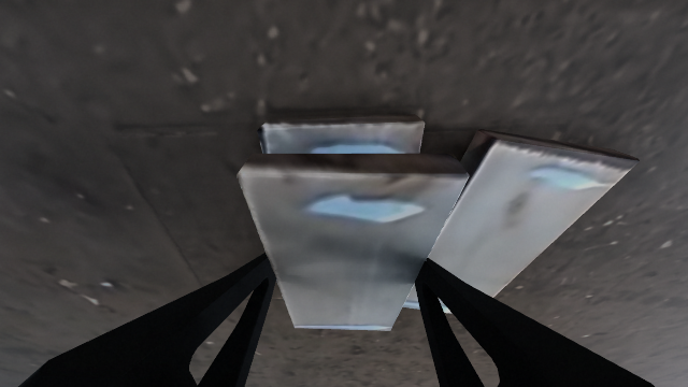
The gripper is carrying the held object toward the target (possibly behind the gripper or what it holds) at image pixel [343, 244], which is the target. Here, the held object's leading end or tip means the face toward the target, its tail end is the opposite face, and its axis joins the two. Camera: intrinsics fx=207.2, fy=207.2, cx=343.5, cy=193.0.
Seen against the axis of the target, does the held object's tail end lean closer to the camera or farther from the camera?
farther
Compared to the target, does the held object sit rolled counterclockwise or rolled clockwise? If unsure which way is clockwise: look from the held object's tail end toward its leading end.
clockwise
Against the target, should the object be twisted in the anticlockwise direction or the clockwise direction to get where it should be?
anticlockwise
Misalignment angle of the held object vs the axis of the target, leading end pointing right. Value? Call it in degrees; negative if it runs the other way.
+1
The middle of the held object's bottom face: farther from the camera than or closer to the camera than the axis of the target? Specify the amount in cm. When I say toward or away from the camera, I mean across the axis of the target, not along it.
0.15 cm farther
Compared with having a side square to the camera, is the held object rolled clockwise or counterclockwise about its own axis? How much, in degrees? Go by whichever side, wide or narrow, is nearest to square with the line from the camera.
0 degrees
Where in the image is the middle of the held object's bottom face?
(344, 261)
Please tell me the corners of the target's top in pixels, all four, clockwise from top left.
(250, 127), (426, 121), (392, 306), (301, 307)
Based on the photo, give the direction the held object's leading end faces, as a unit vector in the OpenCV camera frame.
[0.03, -0.65, 0.76]
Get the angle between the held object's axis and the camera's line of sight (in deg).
59
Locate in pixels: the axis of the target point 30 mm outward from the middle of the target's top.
(342, 287)
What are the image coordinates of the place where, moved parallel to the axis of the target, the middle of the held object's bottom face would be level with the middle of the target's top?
(344, 246)
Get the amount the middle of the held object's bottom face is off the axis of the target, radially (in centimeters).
0.17
